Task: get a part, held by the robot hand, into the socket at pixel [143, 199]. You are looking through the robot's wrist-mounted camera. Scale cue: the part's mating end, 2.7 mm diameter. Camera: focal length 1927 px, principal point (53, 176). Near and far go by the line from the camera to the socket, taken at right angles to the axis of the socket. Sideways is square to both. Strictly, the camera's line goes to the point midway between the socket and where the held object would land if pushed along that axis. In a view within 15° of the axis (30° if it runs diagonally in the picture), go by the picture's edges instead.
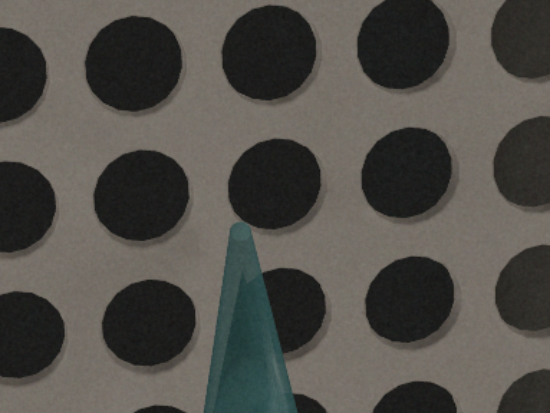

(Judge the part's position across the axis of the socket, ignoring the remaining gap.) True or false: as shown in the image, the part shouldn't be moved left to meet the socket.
False
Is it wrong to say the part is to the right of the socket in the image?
No
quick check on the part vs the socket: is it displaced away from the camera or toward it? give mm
away from the camera, 5.0 mm
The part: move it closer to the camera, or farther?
Closer
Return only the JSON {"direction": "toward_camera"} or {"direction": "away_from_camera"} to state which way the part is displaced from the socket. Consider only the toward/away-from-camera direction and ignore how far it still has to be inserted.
{"direction": "away_from_camera"}
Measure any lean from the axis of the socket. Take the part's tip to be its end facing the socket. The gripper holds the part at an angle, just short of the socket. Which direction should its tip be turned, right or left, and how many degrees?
Left, 12 degrees
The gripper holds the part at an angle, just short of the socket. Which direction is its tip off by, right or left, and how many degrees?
Right, 12 degrees
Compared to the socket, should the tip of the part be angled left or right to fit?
Left.
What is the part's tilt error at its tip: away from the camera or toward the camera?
The tip is off by 3° toward the camera.
